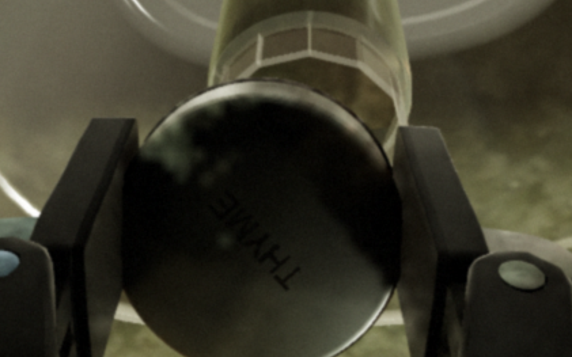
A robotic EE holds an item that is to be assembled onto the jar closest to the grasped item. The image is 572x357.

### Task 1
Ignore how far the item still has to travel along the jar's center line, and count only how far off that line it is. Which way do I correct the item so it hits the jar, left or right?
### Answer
right
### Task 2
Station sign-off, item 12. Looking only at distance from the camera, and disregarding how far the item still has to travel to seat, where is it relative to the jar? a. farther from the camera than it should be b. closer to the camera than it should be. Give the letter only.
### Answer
b
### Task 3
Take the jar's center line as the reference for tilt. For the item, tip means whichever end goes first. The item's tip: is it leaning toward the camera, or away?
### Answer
away
